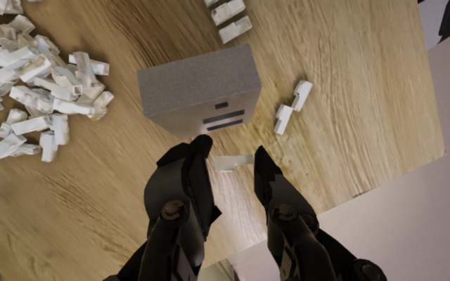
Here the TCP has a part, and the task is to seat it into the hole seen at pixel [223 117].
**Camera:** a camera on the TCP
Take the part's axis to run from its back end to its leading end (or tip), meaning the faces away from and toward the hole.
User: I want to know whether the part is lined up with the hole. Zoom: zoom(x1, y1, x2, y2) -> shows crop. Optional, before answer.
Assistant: zoom(180, 80, 290, 190)
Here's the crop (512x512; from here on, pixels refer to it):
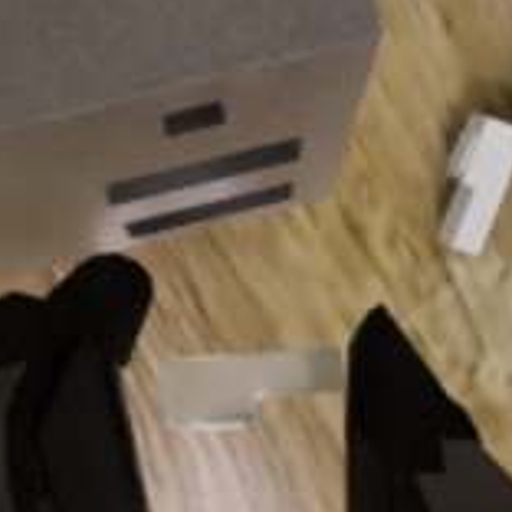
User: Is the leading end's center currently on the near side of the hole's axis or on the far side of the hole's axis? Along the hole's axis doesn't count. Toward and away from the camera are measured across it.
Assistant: far side
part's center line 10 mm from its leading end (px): (254, 422)
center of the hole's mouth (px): (203, 172)
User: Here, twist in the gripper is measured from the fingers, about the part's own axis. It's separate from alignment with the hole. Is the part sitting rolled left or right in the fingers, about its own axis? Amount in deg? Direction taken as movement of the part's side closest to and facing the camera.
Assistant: 1° right
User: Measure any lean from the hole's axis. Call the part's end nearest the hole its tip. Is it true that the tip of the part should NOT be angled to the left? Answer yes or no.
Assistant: no
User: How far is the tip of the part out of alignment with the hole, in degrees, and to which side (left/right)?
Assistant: 9 degrees, right
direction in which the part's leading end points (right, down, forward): [-0.09, -1.00, 0.02]
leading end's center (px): (248, 353)
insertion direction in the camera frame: [-0.24, -0.95, 0.18]
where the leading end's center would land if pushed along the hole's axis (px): (210, 202)
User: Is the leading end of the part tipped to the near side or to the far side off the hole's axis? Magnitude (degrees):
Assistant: 9° to the near side
